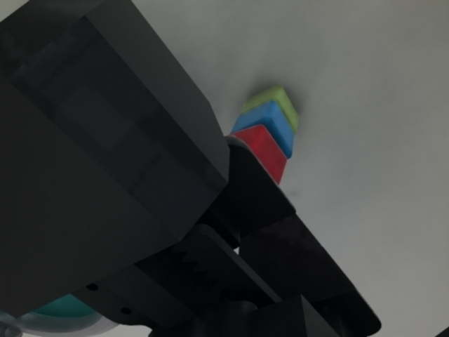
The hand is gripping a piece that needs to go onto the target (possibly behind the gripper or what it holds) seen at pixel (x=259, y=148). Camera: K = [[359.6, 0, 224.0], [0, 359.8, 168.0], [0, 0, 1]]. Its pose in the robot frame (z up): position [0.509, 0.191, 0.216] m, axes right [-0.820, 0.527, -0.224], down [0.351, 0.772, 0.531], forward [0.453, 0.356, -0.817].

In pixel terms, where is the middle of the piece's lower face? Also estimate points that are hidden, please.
[254, 147]
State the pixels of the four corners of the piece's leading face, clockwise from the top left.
[220, 135], [263, 121], [289, 158], [247, 169]
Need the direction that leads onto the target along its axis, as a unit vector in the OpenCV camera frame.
[0.22, -0.53, 0.82]
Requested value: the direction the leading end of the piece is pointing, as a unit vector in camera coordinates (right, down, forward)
[0.34, -0.71, 0.62]
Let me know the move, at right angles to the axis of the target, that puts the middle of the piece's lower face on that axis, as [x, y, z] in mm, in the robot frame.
[2.1, 5.5, 0.0]
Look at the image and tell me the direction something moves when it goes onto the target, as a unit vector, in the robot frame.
[0.00, 0.00, -1.00]
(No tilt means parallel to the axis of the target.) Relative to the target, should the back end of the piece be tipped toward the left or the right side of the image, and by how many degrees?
Toward the right side, 4 degrees
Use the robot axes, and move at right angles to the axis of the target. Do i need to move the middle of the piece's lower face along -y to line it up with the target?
No
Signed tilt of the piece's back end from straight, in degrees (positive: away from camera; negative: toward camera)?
+16°
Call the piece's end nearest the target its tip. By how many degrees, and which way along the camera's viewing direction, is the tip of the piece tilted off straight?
16° toward the camera
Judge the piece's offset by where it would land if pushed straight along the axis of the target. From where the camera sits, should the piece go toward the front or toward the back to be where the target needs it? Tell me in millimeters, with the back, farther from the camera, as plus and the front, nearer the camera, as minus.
+5.4 mm
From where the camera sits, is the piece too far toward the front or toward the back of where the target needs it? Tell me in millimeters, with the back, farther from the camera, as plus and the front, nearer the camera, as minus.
-5.4 mm
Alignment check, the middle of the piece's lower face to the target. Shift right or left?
Right
